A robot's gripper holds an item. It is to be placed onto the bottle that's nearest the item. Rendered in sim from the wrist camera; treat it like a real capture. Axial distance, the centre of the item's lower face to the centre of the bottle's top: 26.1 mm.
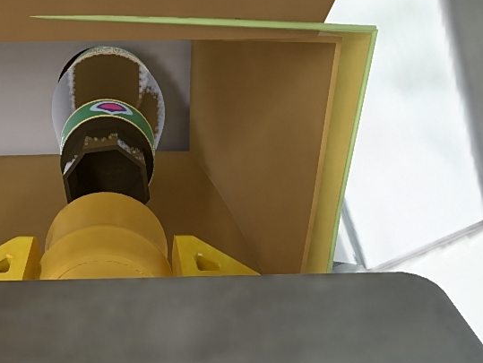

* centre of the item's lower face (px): [106, 248]
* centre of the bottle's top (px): [106, 187]
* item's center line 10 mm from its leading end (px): [106, 264]
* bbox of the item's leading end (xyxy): [46, 191, 166, 299]
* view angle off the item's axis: 25.7 deg
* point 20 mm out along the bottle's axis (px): [106, 207]
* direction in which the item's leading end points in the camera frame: [-0.05, -0.47, 0.88]
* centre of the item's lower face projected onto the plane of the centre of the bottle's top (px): [107, 217]
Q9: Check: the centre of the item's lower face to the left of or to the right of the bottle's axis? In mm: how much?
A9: 0 mm
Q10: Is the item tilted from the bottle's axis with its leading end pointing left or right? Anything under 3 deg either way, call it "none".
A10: none
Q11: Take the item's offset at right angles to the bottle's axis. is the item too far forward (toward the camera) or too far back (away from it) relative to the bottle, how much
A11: too far back, 10 mm
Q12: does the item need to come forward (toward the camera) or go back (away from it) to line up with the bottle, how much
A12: forward, 10 mm
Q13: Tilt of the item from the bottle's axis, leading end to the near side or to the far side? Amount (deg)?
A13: 3.3 deg to the near side
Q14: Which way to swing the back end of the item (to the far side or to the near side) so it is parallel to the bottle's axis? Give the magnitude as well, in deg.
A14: 3.3 deg to the near side
